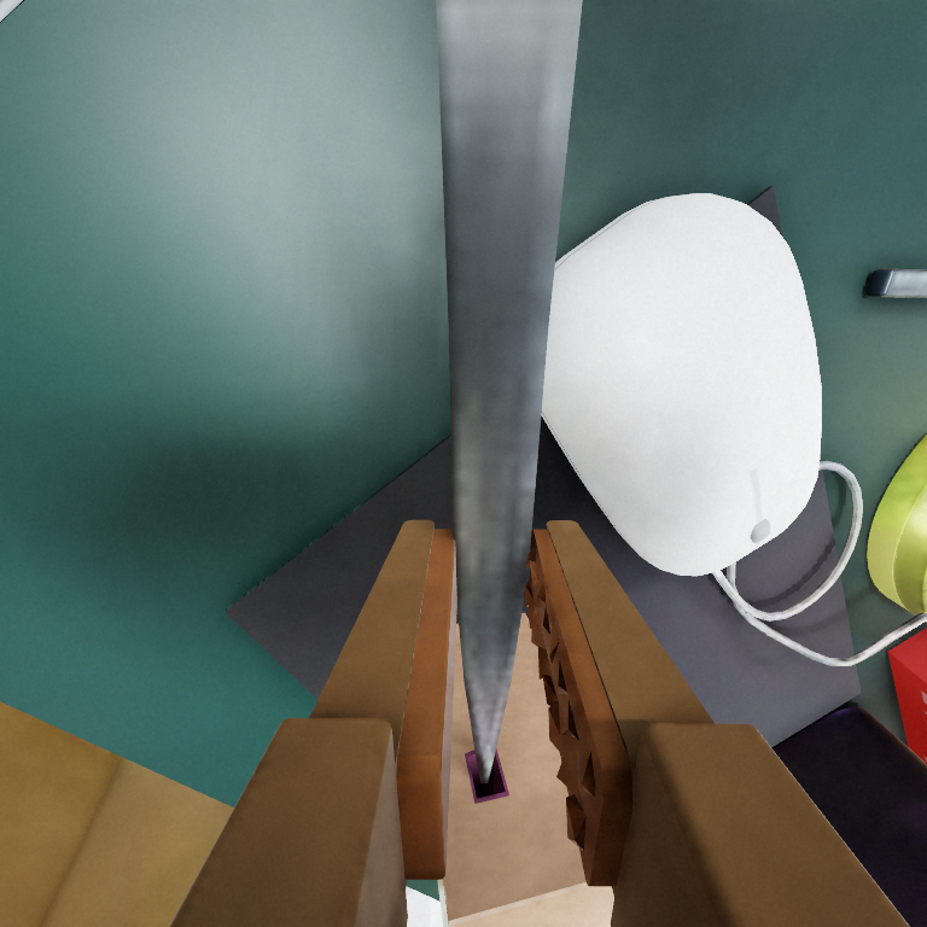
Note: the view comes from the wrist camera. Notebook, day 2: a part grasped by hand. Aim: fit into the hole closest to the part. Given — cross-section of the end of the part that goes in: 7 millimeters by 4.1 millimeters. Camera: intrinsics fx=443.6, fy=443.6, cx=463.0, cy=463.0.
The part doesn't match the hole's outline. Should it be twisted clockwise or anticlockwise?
anticlockwise
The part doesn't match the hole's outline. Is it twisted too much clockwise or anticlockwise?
clockwise
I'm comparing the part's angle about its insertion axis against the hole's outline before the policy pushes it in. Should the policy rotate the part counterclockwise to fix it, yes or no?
Yes.
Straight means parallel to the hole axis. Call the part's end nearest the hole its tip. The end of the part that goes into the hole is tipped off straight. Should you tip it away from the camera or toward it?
toward
